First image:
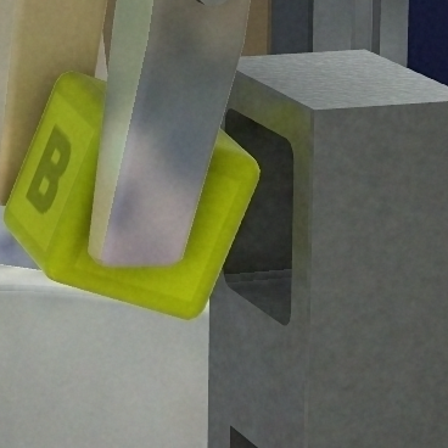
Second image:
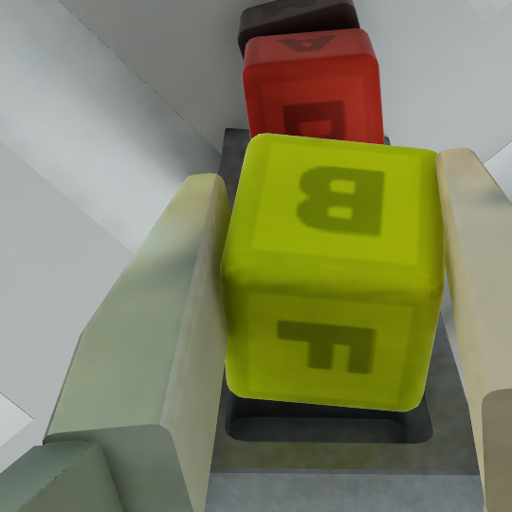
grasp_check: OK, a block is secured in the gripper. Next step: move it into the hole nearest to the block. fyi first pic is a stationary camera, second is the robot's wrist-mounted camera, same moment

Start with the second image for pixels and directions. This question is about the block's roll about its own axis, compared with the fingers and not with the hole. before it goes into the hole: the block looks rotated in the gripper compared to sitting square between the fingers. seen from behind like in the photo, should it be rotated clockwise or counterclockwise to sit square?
counterclockwise

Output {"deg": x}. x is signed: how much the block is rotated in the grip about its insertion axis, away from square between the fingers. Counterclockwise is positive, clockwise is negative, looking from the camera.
{"deg": -6}

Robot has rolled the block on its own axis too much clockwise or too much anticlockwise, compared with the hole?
clockwise

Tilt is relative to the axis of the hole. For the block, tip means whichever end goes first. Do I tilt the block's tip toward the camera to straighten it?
Yes.

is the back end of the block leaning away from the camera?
no
